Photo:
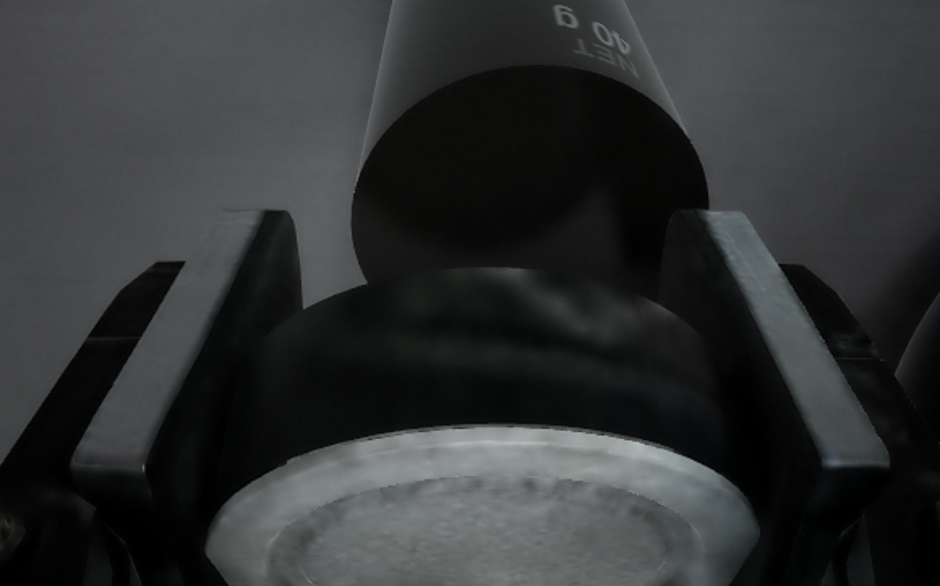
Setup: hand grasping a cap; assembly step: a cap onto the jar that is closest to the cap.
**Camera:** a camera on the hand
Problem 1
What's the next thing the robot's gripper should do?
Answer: Tilt the cap's rear end 12.7° toward the camera, pivoting on its leading end. Move the cap 6.1 mm right and 0.6 mm away from the camera. Then push it straight on.
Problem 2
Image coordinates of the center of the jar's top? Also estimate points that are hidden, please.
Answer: (530, 233)
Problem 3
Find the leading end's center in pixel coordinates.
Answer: (481, 422)
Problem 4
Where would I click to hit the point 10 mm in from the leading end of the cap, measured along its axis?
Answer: (484, 537)
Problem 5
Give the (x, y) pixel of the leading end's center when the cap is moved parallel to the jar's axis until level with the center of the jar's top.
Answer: (476, 232)
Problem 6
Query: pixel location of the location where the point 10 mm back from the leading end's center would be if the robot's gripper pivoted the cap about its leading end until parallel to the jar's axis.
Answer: (484, 522)
